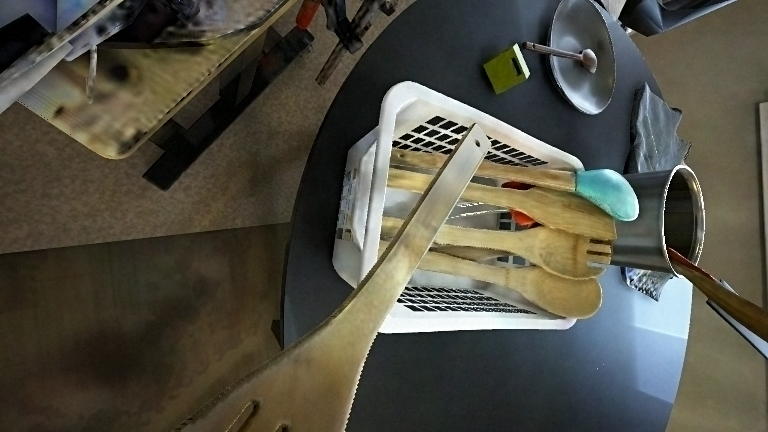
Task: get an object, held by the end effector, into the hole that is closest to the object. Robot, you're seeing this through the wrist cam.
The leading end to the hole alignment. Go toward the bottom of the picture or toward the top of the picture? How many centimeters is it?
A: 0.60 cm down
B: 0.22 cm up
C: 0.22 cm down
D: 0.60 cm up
D
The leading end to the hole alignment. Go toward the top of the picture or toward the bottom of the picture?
Up
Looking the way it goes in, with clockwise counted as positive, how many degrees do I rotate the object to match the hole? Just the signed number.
+8
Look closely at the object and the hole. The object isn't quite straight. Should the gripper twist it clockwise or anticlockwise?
clockwise
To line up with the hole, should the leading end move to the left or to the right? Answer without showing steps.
Left
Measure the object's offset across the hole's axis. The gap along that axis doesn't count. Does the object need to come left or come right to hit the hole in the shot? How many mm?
Left, 9.1 mm
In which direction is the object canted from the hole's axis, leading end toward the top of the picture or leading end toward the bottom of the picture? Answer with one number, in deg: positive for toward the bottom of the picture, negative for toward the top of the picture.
-4
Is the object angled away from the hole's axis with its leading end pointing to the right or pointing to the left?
Right
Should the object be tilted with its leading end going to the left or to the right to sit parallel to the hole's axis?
Left
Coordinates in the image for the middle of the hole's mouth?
x=515, y=67
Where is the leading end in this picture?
x=481, y=134
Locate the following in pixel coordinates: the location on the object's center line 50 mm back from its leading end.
x=460, y=164
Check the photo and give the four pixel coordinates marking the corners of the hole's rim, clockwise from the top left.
x=509, y=59, x=514, y=56, x=521, y=74, x=516, y=77
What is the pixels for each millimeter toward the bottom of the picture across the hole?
0.8
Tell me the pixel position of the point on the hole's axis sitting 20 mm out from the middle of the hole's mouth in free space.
x=513, y=70
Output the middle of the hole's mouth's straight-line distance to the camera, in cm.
48.2 cm
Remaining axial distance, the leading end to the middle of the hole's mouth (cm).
Unclear when looking along the axis: probably 21.70 to 26.60 cm. A side view would settle it.
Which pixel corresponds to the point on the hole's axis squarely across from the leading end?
x=471, y=125
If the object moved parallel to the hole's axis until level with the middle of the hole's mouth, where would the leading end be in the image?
x=521, y=72
